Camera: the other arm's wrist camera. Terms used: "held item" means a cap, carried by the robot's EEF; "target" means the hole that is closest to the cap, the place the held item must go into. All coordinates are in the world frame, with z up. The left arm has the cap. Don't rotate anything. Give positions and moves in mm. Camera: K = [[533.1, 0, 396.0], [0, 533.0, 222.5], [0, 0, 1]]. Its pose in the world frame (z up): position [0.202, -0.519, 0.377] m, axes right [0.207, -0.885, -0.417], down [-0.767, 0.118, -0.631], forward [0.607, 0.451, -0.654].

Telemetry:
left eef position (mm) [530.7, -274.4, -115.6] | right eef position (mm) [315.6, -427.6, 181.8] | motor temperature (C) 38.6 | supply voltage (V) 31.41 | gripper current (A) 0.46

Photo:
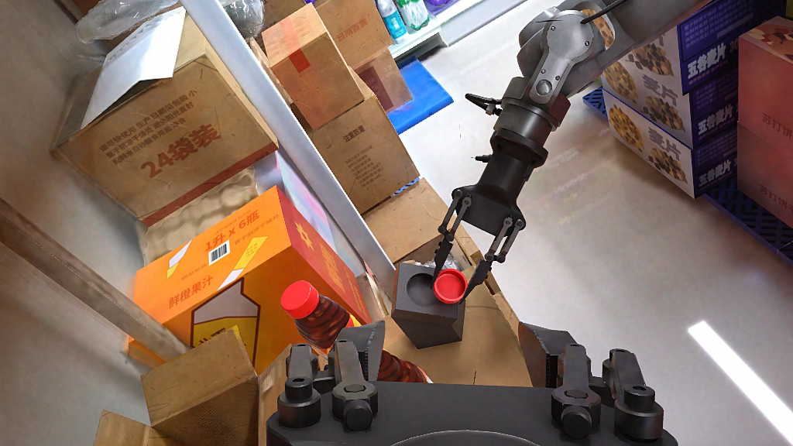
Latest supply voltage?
31.41 V

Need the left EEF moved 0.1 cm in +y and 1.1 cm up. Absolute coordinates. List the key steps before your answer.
Now at [530.7, -274.4, -115.6]
Move by [0.0, 1.0, 11.0]
x: 530.7 + 0.0 = 530.7
y: -274.4 + 1.0 = -273.4
z: -115.6 + 11.0 = -104.6
So: [530.7, -273.4, -104.6]
